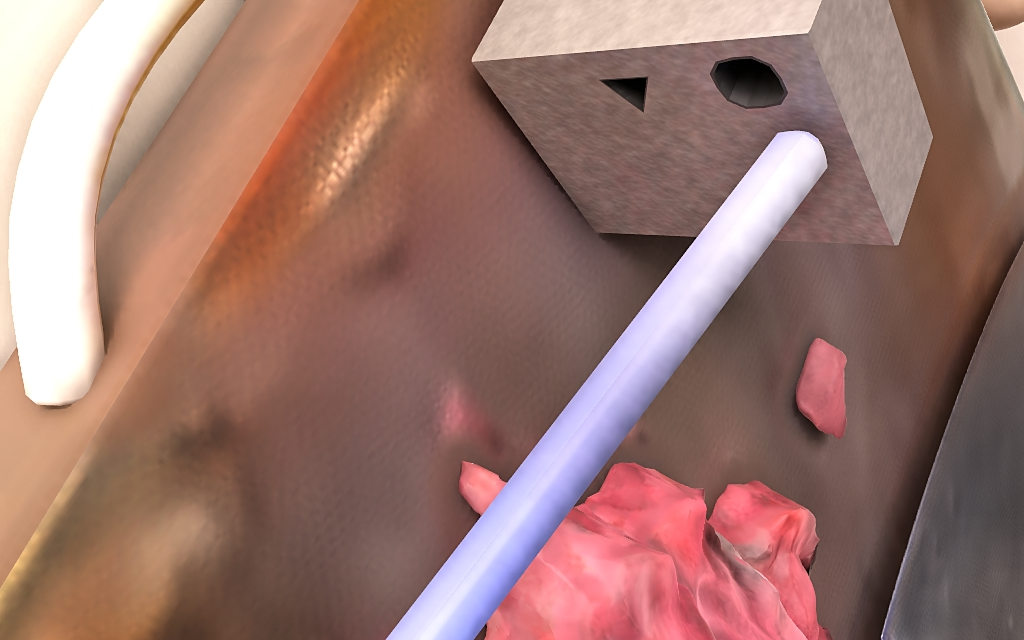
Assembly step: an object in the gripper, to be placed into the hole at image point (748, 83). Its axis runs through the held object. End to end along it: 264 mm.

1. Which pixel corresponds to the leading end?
(805, 146)
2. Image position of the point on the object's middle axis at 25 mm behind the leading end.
(695, 290)
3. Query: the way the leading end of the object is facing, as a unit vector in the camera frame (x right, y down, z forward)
[0.60, -0.73, 0.33]
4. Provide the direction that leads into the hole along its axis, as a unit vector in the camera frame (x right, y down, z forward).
[0.40, -0.84, 0.38]
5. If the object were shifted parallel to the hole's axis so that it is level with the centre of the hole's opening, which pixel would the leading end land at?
(812, 128)
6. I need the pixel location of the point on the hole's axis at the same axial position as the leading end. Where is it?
(740, 101)
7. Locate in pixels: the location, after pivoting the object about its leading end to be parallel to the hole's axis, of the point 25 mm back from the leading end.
(741, 314)
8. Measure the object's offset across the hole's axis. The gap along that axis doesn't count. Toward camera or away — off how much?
4.2 mm away from the camera.
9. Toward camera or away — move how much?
4.2 mm toward the camera.
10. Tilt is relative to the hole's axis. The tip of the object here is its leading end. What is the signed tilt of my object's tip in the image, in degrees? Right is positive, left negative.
14°
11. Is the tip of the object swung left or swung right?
It's swung right.
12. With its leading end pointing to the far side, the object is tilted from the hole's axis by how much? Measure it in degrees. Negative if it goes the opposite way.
0
